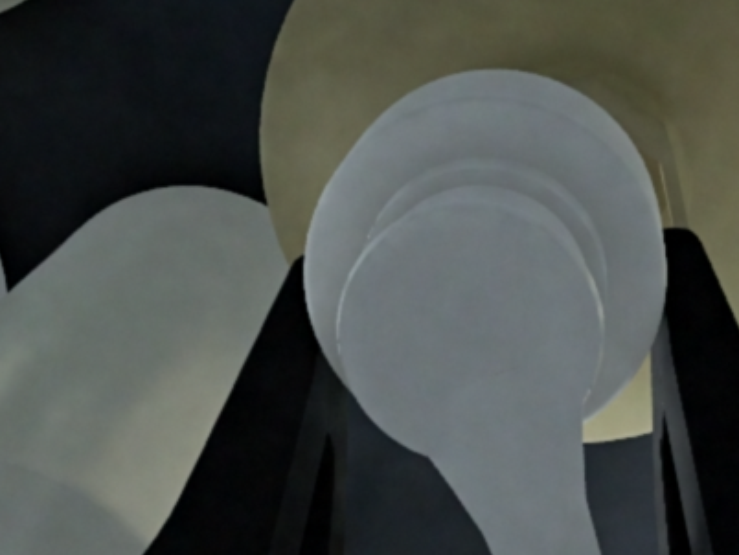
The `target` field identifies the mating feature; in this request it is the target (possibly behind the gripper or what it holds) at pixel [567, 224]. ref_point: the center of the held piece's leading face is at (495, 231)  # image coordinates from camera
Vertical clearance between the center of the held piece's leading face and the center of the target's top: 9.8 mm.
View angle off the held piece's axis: 11°
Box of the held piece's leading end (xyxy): [333, 69, 658, 390]
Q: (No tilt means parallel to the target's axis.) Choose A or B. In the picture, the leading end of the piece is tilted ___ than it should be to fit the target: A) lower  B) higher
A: A
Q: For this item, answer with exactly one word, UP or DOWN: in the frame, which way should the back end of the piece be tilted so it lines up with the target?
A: DOWN
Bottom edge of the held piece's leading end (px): (495, 390)
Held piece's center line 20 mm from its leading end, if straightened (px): (485, 295)
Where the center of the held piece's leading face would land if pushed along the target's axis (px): (500, 206)
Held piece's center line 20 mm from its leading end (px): (484, 277)
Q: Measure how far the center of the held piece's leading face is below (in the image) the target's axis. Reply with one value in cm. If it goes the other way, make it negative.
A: -0.17
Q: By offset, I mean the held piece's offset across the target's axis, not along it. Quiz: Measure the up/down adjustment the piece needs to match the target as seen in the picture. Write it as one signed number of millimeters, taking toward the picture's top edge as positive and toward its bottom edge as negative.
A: -1.7 mm
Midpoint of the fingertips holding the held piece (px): (495, 276)
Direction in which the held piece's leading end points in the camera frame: [0.04, -0.14, 0.99]
